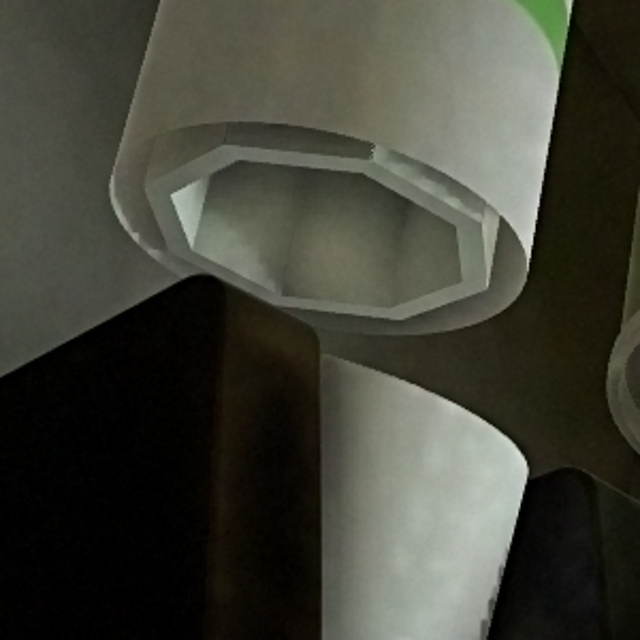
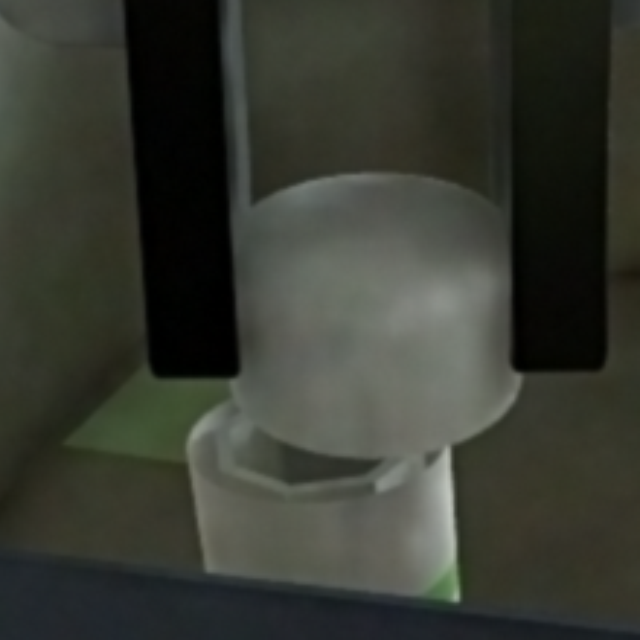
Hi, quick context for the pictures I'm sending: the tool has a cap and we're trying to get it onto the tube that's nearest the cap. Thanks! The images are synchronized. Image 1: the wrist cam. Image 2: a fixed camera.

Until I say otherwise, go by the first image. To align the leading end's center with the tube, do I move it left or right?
Left
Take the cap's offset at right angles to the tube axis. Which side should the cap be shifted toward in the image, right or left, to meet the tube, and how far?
Left, 2.0 mm
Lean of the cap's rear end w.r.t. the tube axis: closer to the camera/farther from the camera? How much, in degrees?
7 degrees farther
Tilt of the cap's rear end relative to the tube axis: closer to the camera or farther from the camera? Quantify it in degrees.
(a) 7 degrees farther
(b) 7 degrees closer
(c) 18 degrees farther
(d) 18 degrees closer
a
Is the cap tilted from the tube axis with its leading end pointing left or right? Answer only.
Right
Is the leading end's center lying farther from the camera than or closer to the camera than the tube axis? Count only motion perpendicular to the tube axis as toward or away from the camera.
Farther
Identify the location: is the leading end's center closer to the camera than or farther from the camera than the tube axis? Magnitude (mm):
6.2 mm farther
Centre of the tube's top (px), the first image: (318, 239)
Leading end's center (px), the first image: (320, 415)
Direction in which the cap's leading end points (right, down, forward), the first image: [0.25, -0.92, 0.30]
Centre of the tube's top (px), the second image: (316, 435)
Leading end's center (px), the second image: (374, 373)
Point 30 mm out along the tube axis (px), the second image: (286, 117)
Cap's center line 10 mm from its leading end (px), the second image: (369, 274)
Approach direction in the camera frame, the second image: [0.11, 0.90, 0.42]
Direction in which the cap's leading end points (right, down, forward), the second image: [0.10, 0.84, 0.54]
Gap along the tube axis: 7.6 mm
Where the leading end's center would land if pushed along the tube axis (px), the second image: (379, 450)
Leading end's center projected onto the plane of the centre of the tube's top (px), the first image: (344, 293)
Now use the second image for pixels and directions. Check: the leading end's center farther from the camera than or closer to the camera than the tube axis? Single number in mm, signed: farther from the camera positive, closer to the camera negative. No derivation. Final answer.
-3.5
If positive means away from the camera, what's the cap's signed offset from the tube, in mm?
-3.5 mm
